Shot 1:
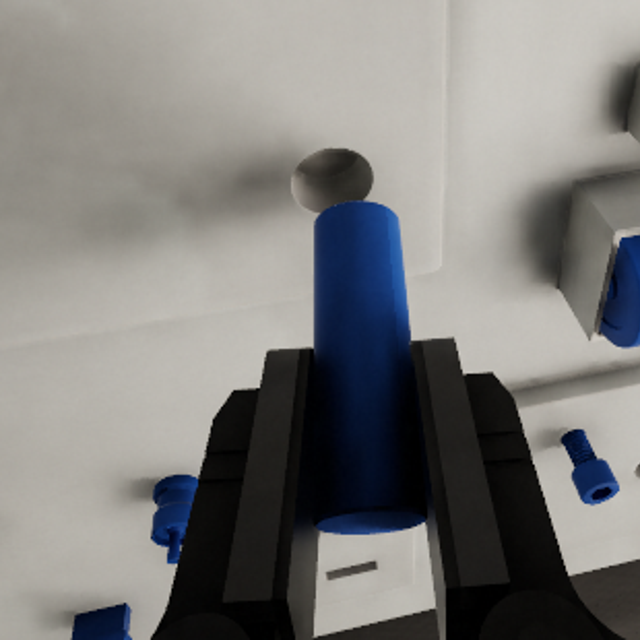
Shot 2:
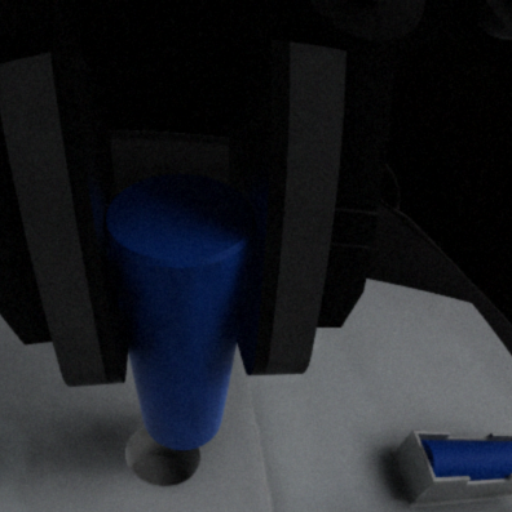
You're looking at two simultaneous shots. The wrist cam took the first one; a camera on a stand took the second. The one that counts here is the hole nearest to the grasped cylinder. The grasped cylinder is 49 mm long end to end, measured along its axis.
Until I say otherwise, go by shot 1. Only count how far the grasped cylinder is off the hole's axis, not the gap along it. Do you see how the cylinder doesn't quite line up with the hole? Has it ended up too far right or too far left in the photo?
It's ended up too far right.
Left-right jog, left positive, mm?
2.7 mm
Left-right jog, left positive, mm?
2.7 mm
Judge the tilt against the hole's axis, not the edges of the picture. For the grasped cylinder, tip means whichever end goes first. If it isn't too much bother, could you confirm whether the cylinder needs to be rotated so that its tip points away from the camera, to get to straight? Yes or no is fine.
Yes
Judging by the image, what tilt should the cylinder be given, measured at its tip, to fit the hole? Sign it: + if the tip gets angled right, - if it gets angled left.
-9.3°
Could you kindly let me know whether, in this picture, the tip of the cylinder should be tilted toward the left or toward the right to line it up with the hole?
The tip should be tilted toward the left.
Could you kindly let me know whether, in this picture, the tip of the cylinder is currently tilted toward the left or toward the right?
The tip is tilted toward the right.
